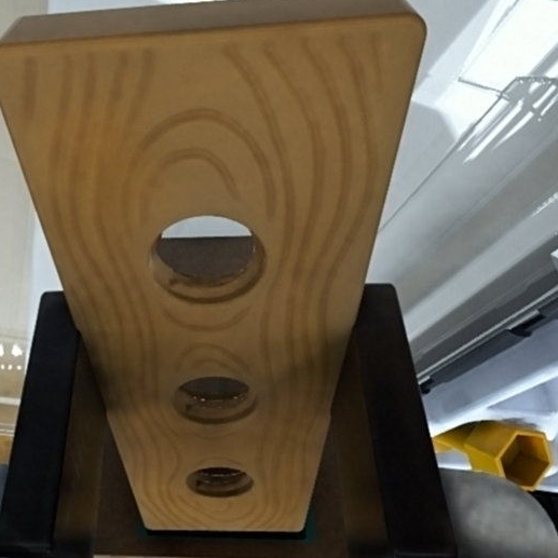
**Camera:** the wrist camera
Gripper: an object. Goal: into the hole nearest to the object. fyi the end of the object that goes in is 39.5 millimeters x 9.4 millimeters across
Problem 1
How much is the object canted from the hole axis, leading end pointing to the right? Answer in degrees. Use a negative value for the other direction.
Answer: 0.3

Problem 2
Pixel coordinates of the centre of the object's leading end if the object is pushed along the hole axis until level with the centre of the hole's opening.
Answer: (222, 514)

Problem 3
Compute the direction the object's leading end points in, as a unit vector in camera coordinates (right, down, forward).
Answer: [0.09, 0.69, 0.72]

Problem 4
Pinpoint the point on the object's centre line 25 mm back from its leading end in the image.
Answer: (220, 467)

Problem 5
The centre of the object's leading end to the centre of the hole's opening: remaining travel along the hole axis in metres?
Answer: Hard to tell from nearly end-on: about 0.000 to 0.009 m. A side view would settle it.

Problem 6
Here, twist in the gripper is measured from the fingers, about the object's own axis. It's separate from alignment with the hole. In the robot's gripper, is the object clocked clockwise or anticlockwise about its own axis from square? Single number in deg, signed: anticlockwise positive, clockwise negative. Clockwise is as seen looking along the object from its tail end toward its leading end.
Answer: 0.0

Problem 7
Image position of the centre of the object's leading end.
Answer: (222, 512)

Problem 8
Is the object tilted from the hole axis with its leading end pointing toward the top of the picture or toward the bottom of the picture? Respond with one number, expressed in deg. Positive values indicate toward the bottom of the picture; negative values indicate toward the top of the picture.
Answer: 11.1

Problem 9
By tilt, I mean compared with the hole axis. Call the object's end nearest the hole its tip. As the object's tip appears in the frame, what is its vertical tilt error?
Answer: Tip tilted down

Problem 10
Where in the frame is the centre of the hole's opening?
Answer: (224, 515)

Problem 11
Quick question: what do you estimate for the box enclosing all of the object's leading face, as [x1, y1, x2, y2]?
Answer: [145, 494, 302, 532]

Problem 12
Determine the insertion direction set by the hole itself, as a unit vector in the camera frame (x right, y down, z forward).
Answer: [0.08, 0.53, 0.84]
